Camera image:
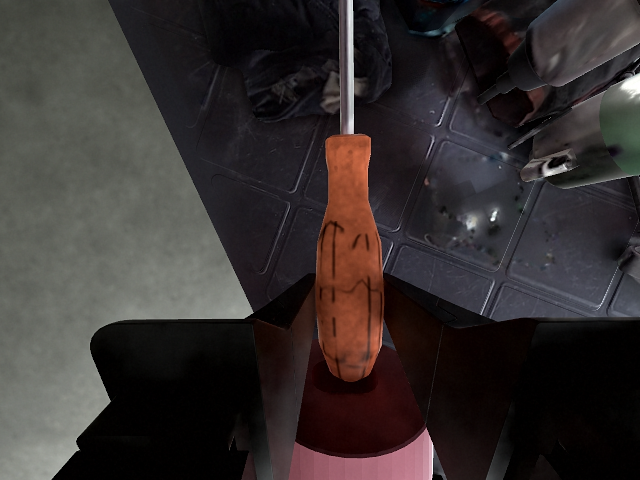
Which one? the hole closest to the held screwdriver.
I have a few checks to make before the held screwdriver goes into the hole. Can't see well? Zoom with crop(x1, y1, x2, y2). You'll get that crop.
crop(210, 70, 560, 420)
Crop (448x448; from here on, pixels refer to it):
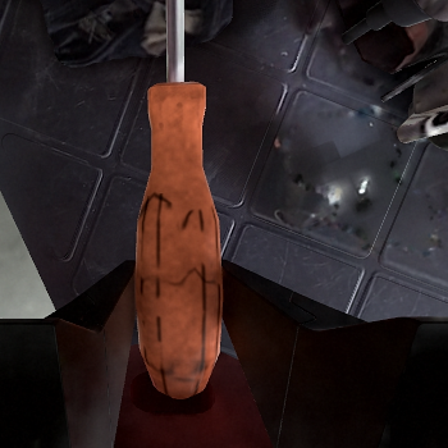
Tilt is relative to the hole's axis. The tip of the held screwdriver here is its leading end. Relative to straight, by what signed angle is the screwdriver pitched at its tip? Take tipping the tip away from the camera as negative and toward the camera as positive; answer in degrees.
-4°
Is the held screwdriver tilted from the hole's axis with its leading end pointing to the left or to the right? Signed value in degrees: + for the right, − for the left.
0
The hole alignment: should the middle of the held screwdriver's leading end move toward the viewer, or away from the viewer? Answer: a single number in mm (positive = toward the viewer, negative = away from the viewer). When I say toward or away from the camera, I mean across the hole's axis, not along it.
-0.6
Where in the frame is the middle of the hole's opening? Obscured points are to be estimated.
(171, 389)
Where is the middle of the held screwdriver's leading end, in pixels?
(178, 389)
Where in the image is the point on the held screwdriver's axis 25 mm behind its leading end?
(178, 326)
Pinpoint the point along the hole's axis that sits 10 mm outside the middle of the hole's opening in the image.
(171, 364)
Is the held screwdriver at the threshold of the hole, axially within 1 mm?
yes
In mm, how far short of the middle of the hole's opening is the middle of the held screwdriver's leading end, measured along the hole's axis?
1.0 mm
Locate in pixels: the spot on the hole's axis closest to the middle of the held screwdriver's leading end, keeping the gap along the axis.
(171, 387)
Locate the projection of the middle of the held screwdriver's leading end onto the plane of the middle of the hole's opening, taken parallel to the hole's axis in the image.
(178, 391)
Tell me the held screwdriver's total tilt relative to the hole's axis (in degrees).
4°
